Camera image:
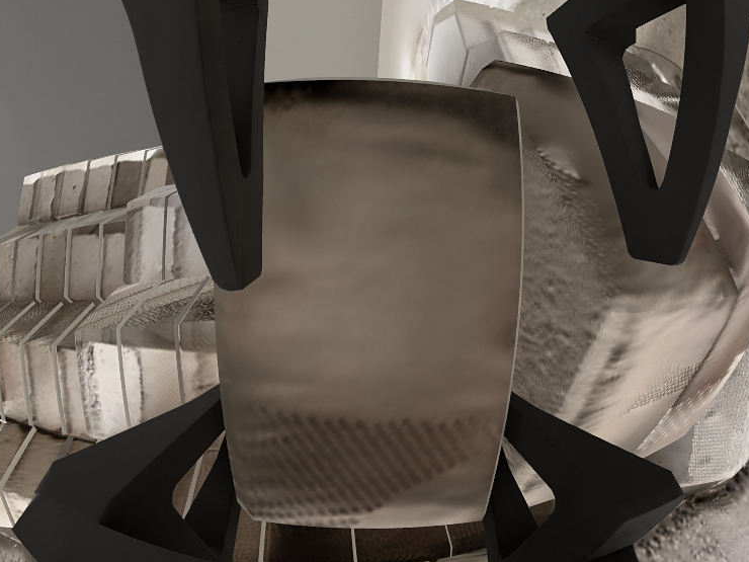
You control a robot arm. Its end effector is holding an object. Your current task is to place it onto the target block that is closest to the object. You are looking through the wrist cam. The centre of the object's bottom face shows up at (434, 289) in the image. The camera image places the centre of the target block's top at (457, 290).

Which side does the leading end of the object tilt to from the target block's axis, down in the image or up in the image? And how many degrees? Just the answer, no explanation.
4° down
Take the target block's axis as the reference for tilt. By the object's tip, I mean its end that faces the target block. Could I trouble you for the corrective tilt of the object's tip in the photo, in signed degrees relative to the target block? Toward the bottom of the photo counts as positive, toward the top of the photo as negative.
-4°
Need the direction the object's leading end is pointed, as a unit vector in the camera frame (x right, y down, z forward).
[1.00, 0.02, 0.01]
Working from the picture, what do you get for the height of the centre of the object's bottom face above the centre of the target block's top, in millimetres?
13
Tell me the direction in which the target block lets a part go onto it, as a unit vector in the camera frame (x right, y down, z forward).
[1.00, -0.06, 0.08]
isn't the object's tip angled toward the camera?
yes
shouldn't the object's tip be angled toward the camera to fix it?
no
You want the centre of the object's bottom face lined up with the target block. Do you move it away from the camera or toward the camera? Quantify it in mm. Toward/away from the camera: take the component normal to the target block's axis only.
1 mm away
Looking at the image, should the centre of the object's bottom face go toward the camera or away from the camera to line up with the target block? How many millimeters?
1 mm away
